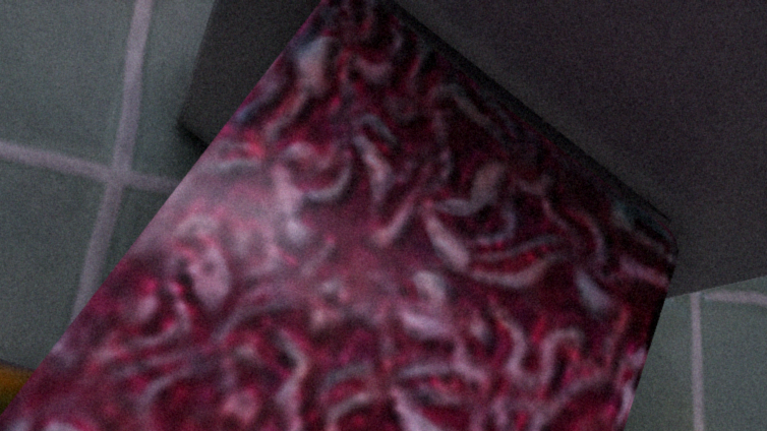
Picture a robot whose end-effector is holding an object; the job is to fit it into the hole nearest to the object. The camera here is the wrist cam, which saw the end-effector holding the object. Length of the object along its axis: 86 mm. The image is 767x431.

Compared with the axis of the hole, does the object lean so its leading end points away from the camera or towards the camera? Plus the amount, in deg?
Away, 1°
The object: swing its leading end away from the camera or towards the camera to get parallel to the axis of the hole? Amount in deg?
Towards, 1°
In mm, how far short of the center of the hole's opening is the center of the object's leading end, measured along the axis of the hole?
3.0 mm
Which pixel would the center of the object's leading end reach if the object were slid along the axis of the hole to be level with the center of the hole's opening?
(528, 99)
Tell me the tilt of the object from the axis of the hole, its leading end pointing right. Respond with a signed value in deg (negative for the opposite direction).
-1
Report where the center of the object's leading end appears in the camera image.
(520, 115)
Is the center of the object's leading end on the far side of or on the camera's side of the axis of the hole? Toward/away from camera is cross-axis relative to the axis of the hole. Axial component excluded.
Camera's side
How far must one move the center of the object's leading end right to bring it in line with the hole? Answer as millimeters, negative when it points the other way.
-2.4
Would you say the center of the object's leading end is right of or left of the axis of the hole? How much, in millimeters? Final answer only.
Right, 2.4 mm
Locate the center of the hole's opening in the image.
(508, 98)
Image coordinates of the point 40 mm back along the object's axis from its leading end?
(381, 390)
